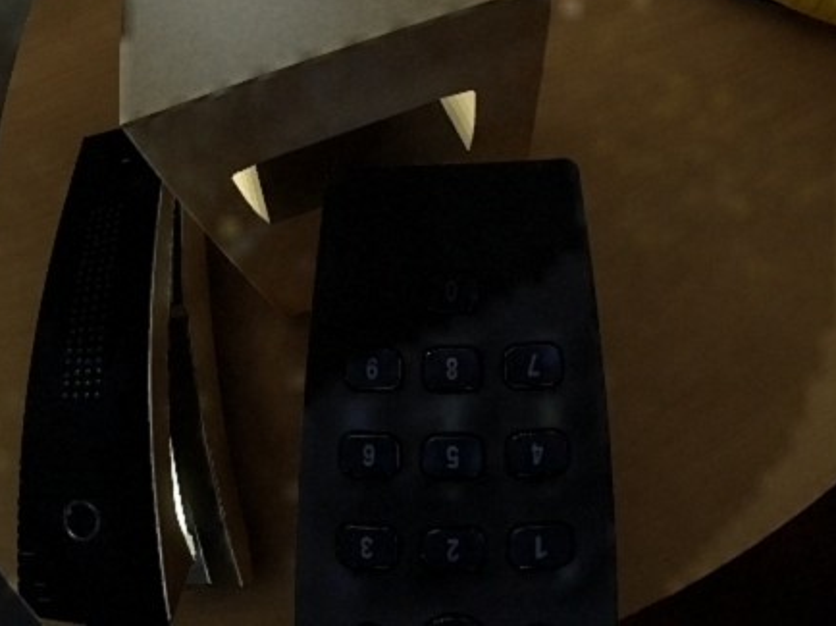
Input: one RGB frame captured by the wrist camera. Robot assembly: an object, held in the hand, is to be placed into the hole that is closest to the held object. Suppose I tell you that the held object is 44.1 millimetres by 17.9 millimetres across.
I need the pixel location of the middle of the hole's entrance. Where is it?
(362, 161)

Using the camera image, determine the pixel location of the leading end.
(453, 184)

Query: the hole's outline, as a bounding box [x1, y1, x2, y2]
[228, 86, 475, 227]

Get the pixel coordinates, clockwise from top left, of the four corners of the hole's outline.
(228, 172), (475, 86), (474, 150), (264, 227)

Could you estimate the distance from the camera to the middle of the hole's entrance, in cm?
10.9 cm

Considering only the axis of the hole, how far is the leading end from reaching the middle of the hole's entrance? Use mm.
13 mm

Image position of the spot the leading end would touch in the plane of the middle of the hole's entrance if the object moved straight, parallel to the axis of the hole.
(427, 133)

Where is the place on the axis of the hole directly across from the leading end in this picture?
(384, 214)

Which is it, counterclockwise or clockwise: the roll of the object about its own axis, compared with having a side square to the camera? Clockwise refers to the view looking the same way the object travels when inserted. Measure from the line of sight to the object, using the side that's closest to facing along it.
counterclockwise

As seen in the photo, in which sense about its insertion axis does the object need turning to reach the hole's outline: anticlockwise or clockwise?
clockwise

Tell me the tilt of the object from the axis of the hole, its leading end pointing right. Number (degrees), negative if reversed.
23
